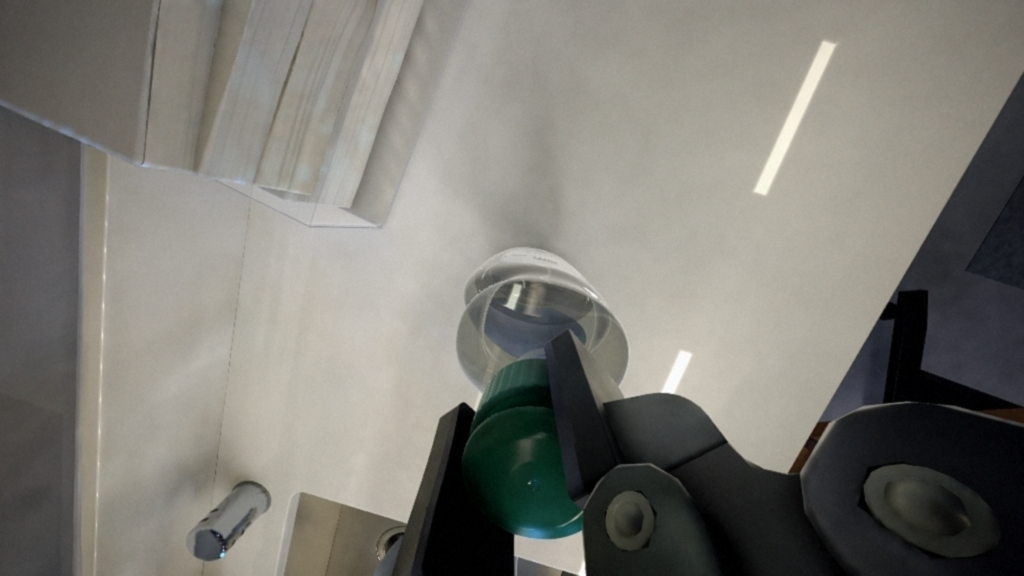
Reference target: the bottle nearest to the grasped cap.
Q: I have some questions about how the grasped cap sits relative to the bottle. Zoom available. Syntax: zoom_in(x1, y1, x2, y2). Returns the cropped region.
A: zoom_in(430, 290, 690, 550)
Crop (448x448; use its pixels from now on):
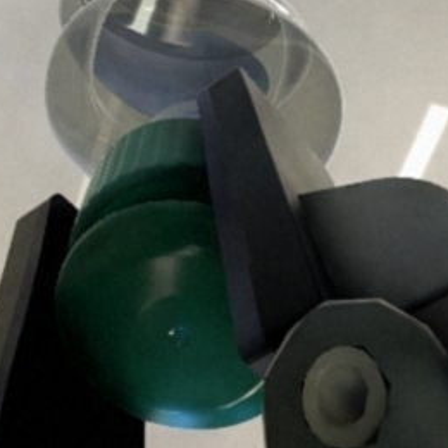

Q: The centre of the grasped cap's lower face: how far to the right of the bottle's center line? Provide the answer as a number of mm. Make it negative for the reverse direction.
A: -2.5

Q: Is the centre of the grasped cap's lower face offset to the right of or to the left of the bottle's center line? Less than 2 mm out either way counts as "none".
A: Left

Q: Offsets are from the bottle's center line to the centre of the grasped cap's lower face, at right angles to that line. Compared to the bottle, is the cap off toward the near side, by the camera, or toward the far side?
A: Toward the near side, 1.8 mm.

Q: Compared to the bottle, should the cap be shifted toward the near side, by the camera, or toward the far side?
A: Toward the far side, 1.8 mm.

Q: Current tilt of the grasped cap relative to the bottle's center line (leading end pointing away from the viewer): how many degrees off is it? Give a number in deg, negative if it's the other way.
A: -1

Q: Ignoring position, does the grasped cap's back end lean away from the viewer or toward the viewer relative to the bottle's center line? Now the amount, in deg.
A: Away, 1°
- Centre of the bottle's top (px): (198, 161)
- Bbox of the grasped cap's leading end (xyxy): [87, 116, 292, 298]
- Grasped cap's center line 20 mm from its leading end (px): (180, 321)
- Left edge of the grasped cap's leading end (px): (87, 213)
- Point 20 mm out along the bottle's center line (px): (206, 232)
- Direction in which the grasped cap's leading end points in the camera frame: [0.12, -0.22, 0.97]
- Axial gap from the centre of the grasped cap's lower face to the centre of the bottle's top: 17.4 mm
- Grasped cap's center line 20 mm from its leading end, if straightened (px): (194, 319)
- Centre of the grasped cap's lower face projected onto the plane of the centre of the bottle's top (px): (183, 153)
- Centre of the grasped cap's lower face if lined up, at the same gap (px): (205, 221)
